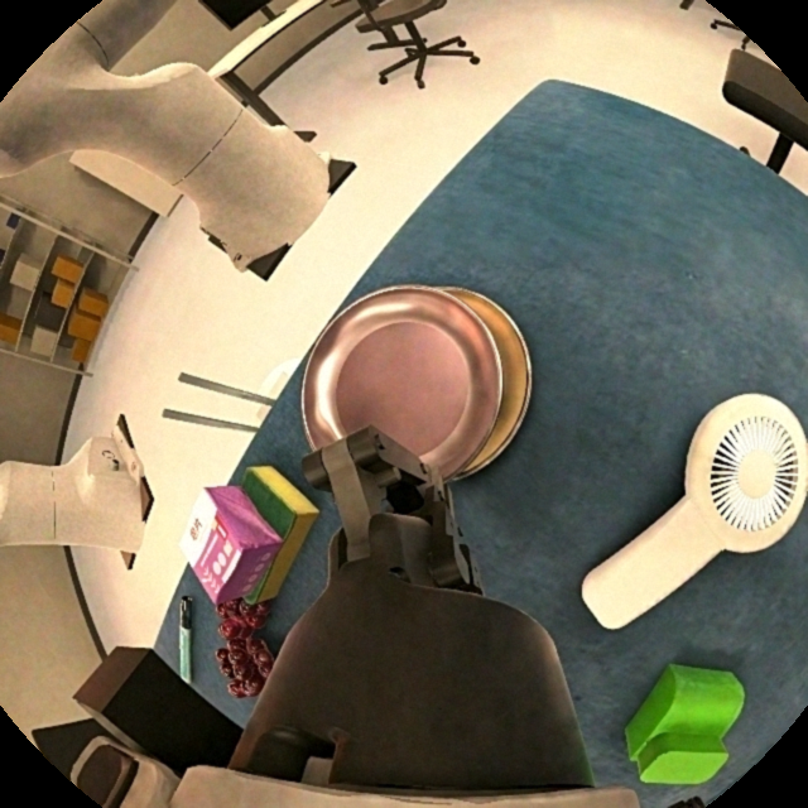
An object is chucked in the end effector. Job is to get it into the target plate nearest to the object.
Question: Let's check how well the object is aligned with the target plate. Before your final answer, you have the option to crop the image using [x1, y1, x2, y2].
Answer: [210, 270, 570, 630]
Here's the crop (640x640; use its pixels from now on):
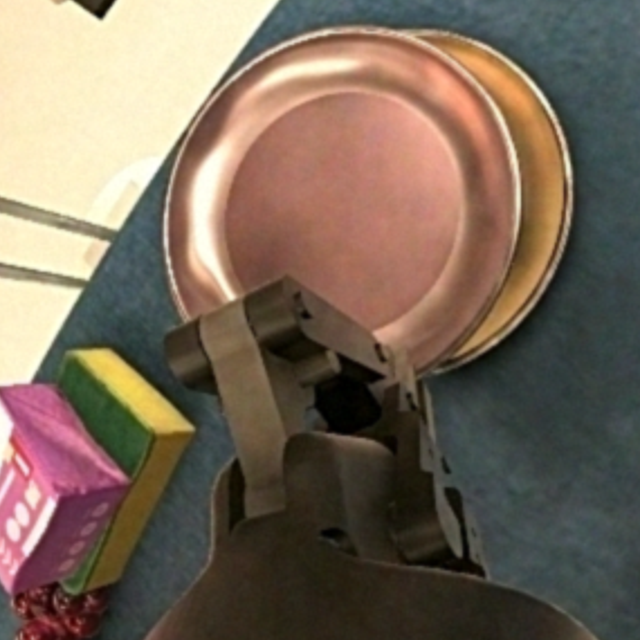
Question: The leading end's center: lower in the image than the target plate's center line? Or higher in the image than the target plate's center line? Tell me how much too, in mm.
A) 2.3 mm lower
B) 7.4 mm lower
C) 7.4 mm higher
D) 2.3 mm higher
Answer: B
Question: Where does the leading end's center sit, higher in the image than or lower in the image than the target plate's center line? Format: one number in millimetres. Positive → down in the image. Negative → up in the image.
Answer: 7.4
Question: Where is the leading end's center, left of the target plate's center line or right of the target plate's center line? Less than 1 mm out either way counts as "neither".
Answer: left
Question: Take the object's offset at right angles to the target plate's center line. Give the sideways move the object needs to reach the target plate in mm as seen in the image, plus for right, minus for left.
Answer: +16.4 mm
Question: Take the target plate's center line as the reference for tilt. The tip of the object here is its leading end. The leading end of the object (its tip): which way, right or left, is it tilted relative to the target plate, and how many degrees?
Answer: Left, 3°
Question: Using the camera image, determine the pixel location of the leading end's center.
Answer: [334, 211]
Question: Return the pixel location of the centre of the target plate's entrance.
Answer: [384, 192]
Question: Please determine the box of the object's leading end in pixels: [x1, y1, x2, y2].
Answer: [207, 73, 485, 362]
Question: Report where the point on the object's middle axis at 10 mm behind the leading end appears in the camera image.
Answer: [324, 205]
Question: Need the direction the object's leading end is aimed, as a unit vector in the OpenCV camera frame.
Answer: [0.35, 0.16, 0.92]
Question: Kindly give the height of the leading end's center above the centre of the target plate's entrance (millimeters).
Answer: 8.4 mm
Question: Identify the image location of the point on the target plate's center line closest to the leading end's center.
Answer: [376, 187]
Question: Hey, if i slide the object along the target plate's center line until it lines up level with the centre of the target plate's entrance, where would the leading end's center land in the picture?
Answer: [344, 216]
